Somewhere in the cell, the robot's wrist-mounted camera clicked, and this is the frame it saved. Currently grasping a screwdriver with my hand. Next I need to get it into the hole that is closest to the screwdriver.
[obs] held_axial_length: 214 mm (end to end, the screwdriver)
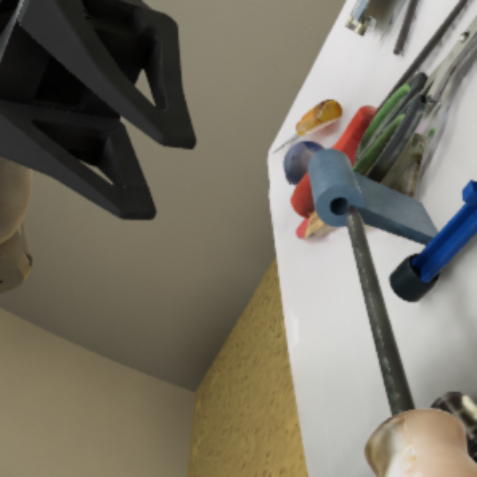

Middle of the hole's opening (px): [339, 206]
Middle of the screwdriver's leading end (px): [350, 208]
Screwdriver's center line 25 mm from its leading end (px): [359, 237]
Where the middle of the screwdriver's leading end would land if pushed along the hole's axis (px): [350, 207]
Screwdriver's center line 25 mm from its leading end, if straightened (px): [360, 238]
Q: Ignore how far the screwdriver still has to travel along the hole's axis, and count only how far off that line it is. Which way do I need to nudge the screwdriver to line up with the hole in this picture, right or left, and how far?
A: Left, 4 mm
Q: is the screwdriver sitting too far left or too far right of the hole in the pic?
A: too far right
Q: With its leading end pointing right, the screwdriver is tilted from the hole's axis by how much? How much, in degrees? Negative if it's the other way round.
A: 0
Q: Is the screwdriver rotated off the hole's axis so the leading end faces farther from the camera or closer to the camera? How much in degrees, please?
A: 1° farther
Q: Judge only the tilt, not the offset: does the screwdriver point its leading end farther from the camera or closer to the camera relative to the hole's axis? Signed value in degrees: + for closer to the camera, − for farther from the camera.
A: -1
